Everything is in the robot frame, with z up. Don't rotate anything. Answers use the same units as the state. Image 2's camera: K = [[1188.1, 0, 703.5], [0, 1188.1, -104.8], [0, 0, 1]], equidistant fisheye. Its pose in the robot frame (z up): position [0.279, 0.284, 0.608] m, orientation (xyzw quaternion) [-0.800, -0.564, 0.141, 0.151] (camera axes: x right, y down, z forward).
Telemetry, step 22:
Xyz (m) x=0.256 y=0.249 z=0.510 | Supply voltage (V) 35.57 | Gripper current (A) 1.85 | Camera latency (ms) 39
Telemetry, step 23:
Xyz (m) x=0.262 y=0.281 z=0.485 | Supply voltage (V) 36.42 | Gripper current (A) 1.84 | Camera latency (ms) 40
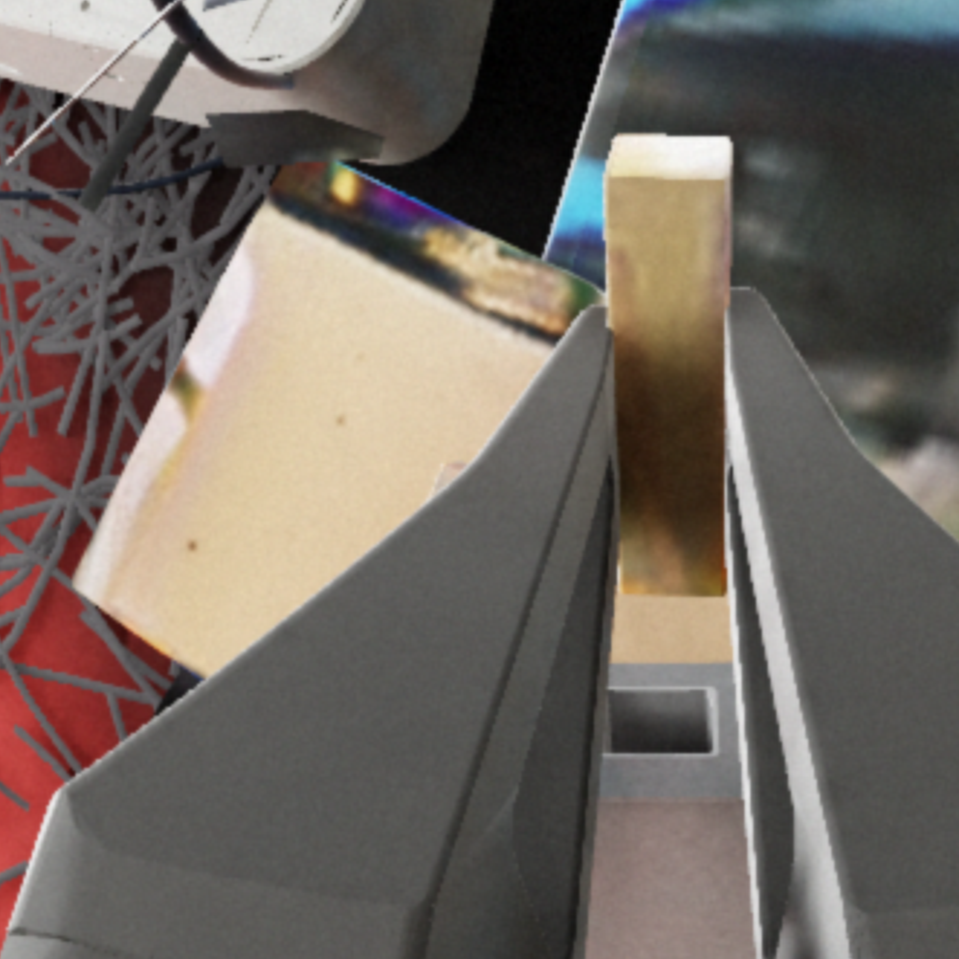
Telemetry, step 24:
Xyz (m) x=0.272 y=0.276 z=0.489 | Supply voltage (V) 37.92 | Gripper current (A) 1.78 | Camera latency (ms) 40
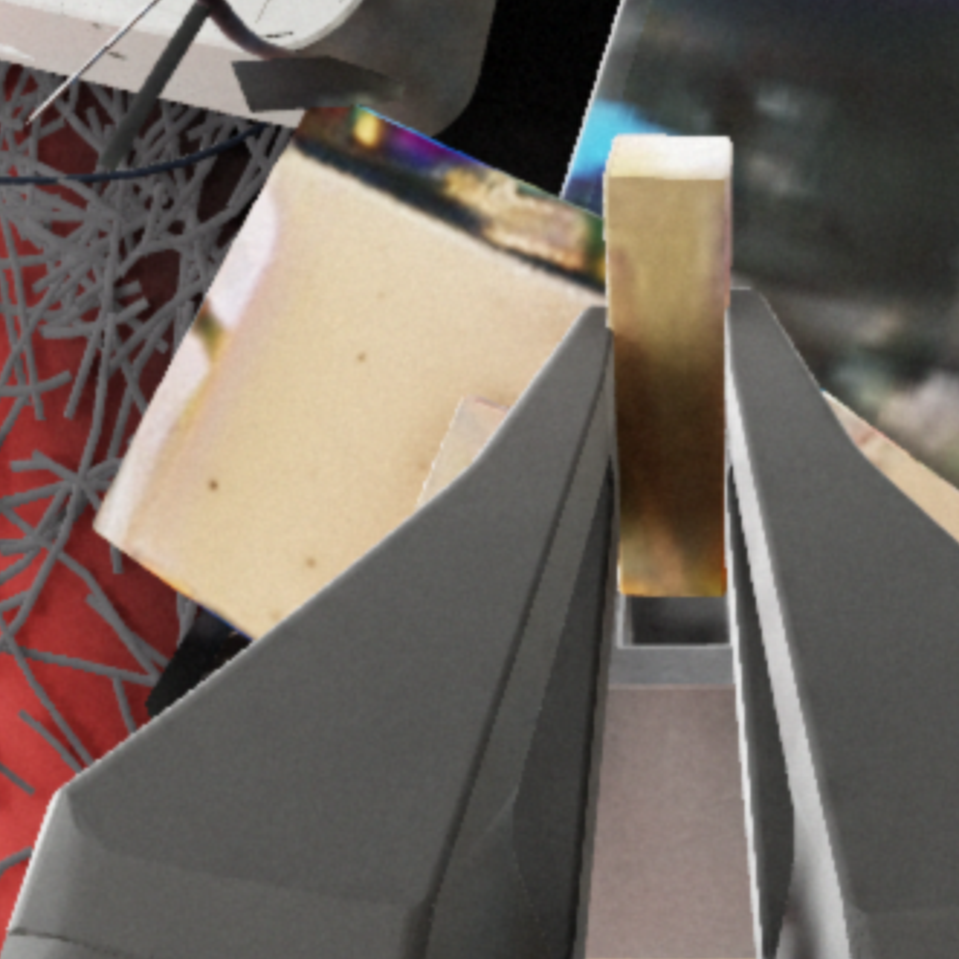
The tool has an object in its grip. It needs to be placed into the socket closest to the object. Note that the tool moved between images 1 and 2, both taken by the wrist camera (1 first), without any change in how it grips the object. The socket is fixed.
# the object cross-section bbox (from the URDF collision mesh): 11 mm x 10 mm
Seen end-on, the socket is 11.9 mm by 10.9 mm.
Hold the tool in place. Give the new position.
x=0.272 y=0.276 z=0.489
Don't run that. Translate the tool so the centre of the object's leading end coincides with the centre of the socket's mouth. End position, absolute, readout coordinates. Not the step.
x=0.278 y=0.274 z=0.484
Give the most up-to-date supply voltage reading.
37.92 V
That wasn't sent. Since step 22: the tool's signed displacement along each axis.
x=0.016 y=0.027 z=-0.021
